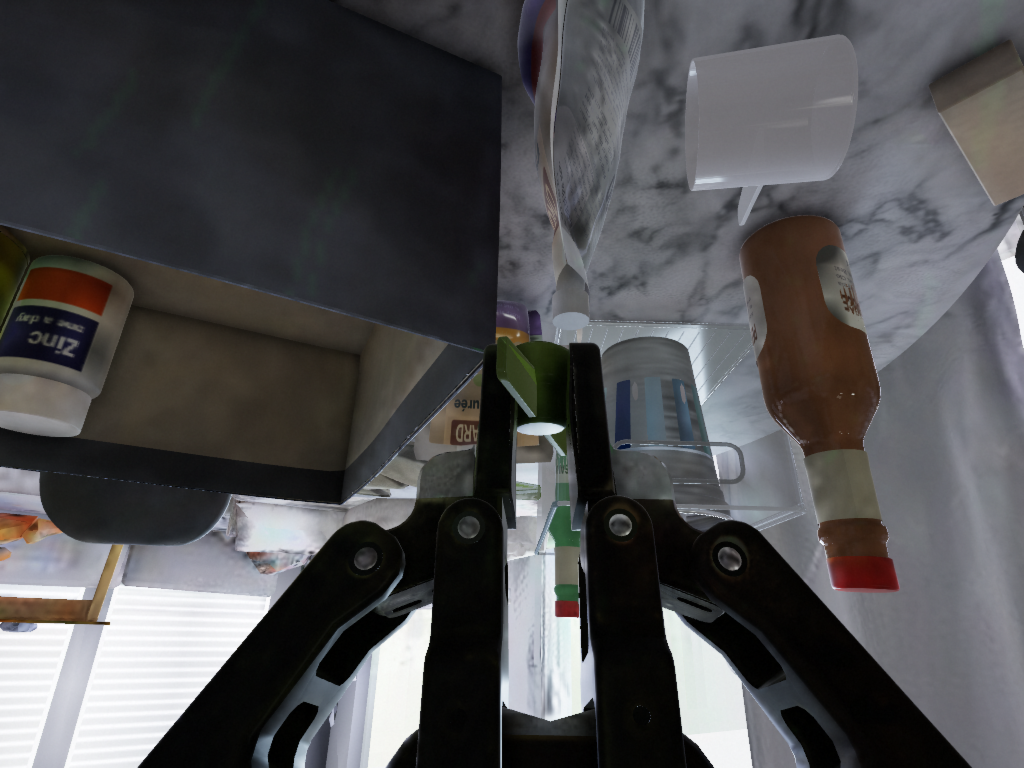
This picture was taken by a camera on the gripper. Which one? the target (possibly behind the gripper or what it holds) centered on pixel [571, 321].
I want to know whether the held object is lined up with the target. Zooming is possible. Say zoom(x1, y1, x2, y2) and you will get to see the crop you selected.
zoom(440, 260, 670, 490)
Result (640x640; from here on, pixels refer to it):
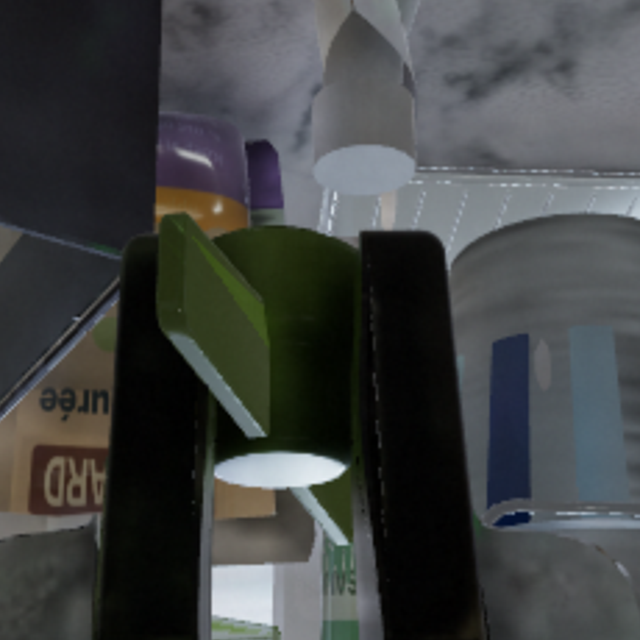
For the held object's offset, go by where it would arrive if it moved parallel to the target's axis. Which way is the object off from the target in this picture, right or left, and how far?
Left, 8.6 mm
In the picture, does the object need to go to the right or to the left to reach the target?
It needs to go to the right.
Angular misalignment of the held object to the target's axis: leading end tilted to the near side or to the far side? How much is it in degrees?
Near side, 2.0°
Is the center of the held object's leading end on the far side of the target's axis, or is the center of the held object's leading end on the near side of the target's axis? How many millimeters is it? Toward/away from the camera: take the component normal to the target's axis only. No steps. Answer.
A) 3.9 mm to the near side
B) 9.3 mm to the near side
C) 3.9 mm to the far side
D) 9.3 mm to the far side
A
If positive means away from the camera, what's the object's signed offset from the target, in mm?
-3.9 mm
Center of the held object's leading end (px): [272, 254]
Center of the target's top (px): [364, 171]
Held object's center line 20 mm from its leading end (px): [274, 465]
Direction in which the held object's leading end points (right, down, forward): [0.01, -0.93, 0.36]
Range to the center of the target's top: 15.4 cm
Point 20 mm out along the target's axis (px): [368, 365]
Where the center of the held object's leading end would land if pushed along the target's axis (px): [273, 151]
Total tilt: 2.1°
